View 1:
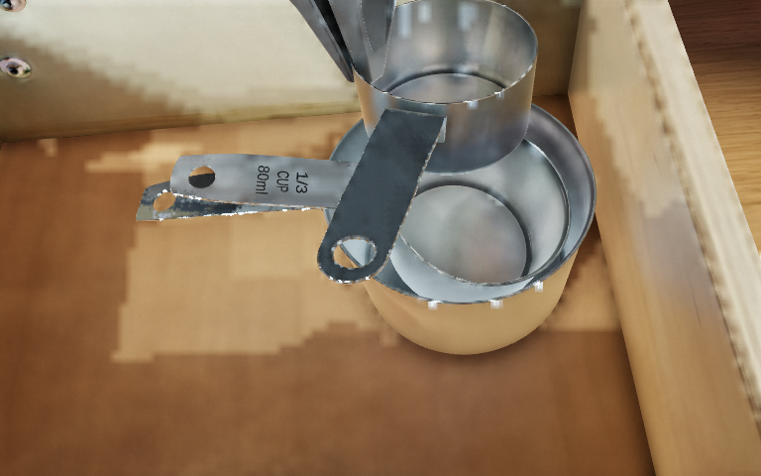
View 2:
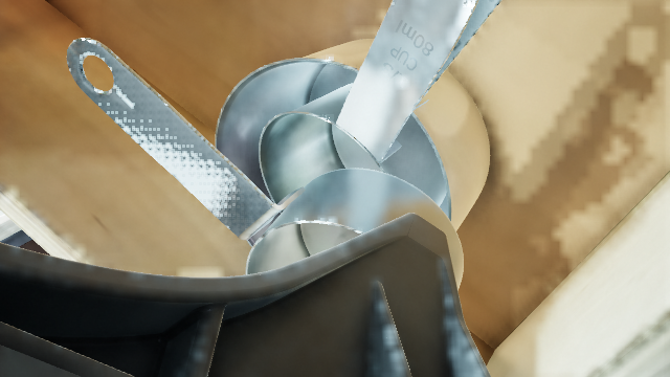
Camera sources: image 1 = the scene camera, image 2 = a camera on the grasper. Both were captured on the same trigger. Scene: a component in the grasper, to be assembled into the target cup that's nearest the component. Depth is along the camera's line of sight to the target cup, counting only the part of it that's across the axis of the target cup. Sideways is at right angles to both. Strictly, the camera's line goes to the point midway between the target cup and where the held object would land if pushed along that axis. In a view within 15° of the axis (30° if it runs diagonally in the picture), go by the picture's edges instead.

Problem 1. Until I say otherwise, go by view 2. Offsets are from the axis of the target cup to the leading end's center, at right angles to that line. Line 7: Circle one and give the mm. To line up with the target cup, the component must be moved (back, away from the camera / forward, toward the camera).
Back, away from the camera, 6.4 mm
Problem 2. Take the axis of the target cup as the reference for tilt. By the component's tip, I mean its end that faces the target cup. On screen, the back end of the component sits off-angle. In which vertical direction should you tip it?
Up
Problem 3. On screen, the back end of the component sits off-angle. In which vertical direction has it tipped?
Down
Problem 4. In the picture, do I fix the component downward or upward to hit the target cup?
Fix it upward in the picture.
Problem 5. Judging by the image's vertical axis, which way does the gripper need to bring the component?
Up
